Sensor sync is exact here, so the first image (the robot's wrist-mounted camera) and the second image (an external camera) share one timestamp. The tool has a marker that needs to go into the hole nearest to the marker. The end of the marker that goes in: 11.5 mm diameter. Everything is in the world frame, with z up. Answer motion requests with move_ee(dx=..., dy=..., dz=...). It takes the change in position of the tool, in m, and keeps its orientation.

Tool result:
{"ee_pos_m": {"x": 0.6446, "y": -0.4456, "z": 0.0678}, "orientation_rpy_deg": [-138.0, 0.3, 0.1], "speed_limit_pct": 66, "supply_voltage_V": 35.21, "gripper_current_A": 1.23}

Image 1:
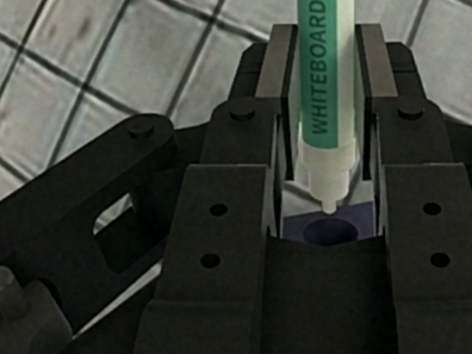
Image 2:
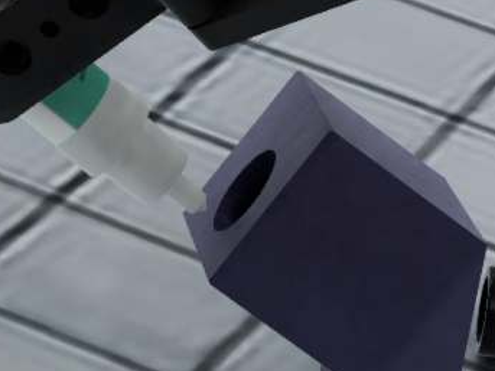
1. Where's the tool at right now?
{"x": 0.6446, "y": -0.4456, "z": 0.0678}

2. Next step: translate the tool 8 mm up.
move_ee(dx=0.0000, dy=0.0000, dz=0.0080)
